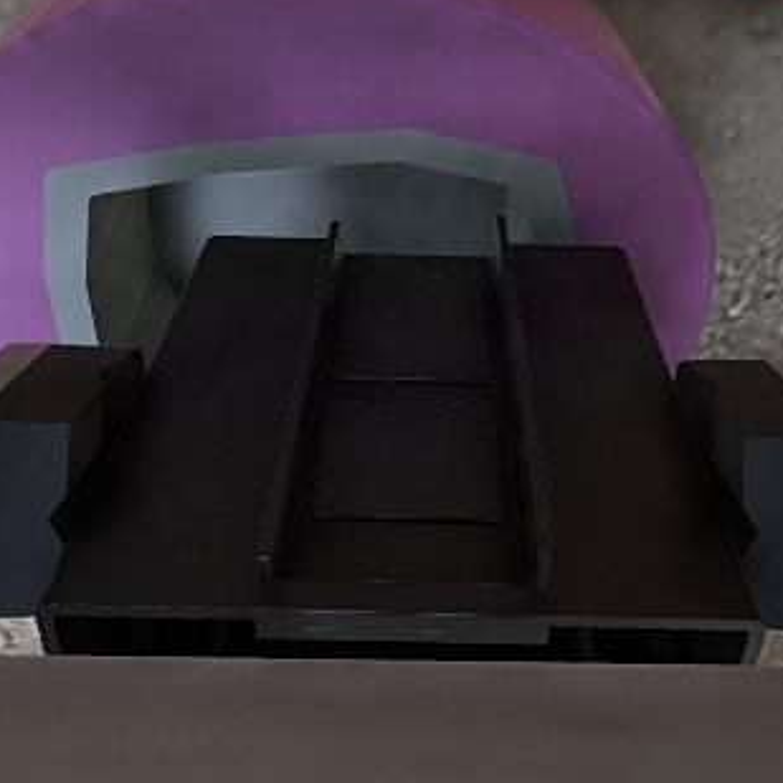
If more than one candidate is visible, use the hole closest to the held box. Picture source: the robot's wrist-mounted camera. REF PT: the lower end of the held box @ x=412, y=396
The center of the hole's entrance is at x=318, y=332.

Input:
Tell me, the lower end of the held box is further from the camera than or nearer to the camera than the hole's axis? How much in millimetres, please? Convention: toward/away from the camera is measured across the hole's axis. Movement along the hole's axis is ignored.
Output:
5.0 mm further
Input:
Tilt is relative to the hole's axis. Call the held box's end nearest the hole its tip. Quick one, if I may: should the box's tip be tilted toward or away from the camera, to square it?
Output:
Toward
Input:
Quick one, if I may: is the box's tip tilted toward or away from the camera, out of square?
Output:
Away
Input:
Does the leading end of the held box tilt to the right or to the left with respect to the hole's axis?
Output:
Right
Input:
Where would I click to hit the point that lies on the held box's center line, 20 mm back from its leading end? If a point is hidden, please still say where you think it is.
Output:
x=407, y=530
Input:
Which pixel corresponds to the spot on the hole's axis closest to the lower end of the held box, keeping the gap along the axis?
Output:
x=314, y=380
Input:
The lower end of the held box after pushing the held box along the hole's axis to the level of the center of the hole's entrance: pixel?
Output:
x=410, y=349
